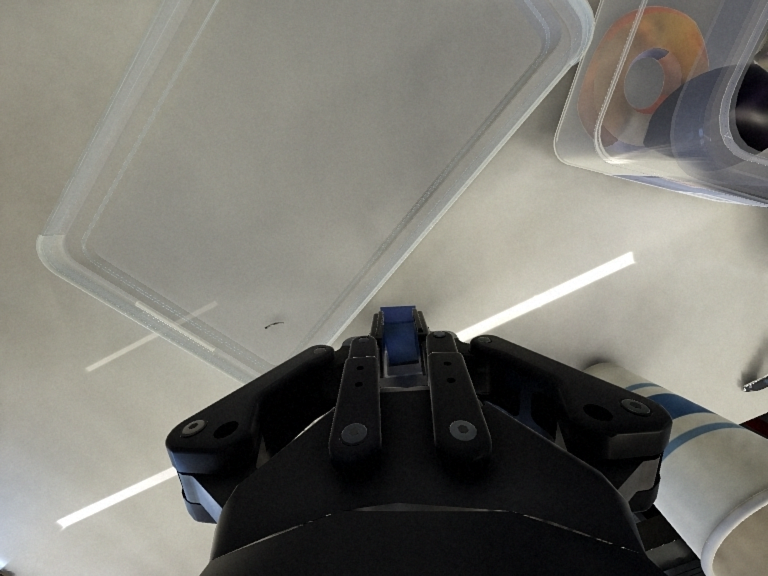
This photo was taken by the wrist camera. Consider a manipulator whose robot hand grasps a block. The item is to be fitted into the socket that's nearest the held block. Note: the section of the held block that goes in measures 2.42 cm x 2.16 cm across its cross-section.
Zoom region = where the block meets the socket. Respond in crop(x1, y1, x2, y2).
crop(340, 280, 460, 400)
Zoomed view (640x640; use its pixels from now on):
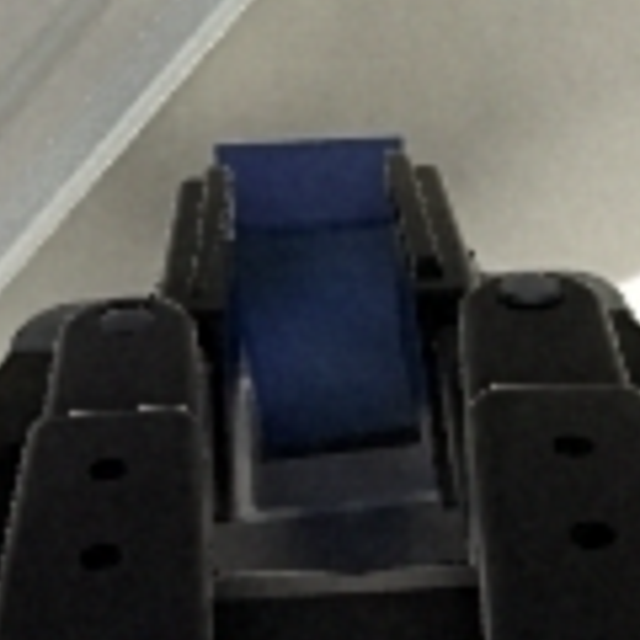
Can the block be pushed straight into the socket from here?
Not yet. Move the block 5.0 mm towards the camera. Then push it straight in.
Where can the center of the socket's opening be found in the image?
(350, 430)
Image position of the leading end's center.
(340, 388)
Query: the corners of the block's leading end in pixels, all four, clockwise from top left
(254, 351), (405, 330), (437, 431), (264, 455)
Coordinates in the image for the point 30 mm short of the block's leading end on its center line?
(311, 165)
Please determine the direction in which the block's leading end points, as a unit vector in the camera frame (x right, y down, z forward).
[0.13, 0.95, 0.28]
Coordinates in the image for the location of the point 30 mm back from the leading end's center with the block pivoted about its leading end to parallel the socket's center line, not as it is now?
(316, 164)
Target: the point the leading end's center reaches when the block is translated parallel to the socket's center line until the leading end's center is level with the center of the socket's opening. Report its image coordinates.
(342, 408)
